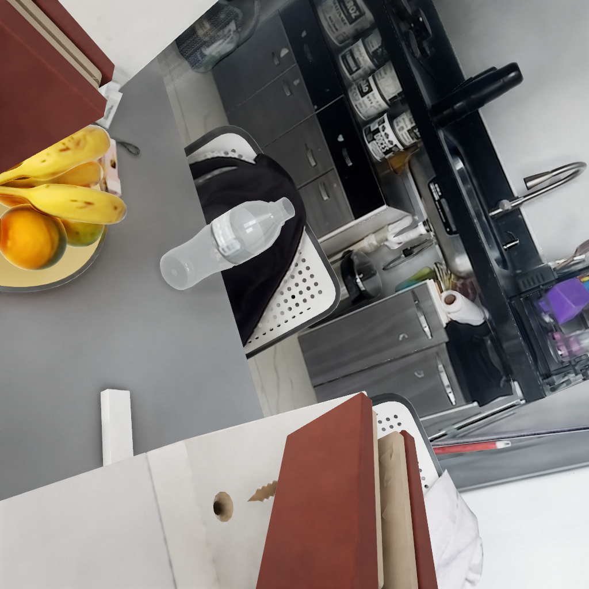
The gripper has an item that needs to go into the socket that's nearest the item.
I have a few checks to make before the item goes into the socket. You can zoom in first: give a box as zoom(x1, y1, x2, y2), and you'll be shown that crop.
zoom(170, 450, 290, 570)
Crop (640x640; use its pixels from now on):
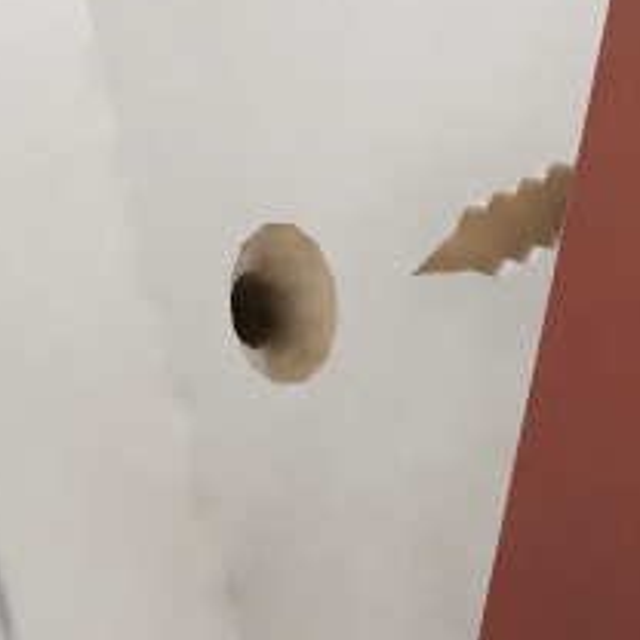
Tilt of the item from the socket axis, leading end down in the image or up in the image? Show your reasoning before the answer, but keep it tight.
Leading end at [411, 275]
10 mm back along its center line: [568, 199]
If it were straight, that would be at [575, 237]
The difference has a component of 39.1 px up in the image
At about 23.21 px/mm, that's 39.1 / 23.21 = 1.7 mm
Its rear end leans asin(1.7 / 10) = 10° that way, so its leading end points down in the image
Final answer: down
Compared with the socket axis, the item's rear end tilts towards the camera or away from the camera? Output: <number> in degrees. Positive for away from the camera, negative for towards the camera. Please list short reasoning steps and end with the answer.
If it were straight, the item would be seen about 49° from end-on
It's seen about 51° from end-on
Its rear end leans 51 - 49 = 2° away from the camera, so its leading end points towards the camera
Final answer: 2
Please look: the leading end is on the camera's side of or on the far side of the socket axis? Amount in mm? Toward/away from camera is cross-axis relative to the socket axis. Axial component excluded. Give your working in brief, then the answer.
Leading end at [411, 275], socket at [284, 302]
Gap along the axis ≈ 10.7 mm
Pushed straight in, it lands at [248, 312]
Its miss has a component of 37.3 px towards the camera
Scale that way ≈ 14.3 px/mm
Offset = 37.3 / 14.3 = 2.6 mm
Final answer: camera's side, 2.6 mm
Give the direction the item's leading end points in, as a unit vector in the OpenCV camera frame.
[-0.76, 0.51, 0.40]
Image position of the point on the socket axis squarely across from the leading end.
[446, 265]
